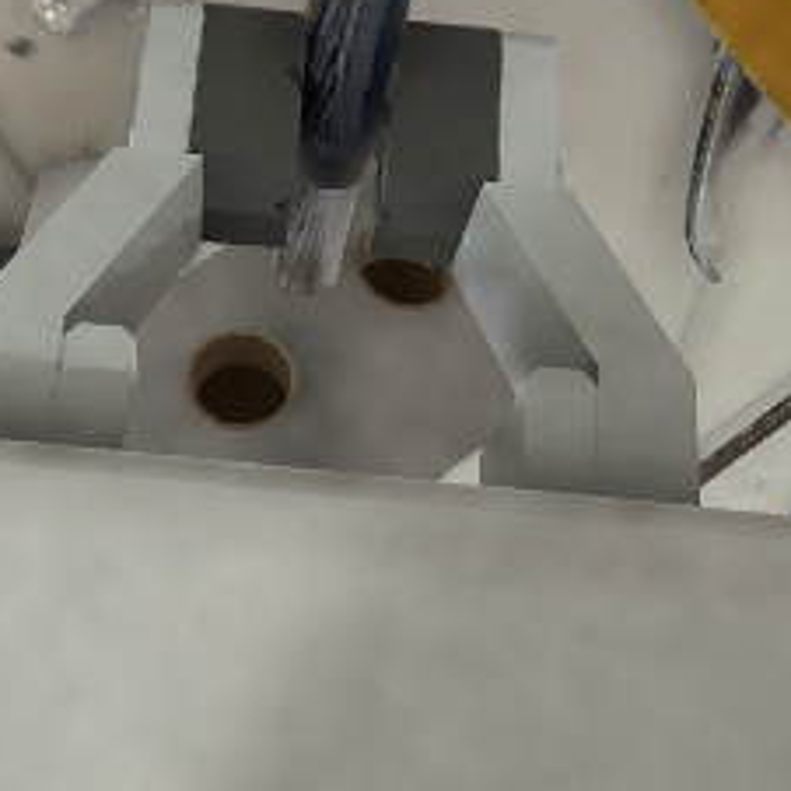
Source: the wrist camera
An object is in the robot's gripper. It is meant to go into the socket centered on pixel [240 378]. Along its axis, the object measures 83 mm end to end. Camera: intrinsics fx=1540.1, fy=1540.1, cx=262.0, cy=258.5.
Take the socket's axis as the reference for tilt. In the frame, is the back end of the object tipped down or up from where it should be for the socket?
up
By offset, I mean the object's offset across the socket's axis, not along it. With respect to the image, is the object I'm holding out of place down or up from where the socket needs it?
up
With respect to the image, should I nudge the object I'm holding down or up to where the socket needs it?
down
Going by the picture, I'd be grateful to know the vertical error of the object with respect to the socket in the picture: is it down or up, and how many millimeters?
Up, 10 mm
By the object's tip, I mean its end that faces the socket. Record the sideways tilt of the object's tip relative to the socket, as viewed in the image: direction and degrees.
Left, 1.6°
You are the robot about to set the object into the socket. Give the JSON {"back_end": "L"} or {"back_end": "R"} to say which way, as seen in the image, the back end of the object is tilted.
{"back_end": "R"}
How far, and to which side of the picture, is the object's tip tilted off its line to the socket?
1.6° to the left
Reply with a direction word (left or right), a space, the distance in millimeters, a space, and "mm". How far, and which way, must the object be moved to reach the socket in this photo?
left 8 mm
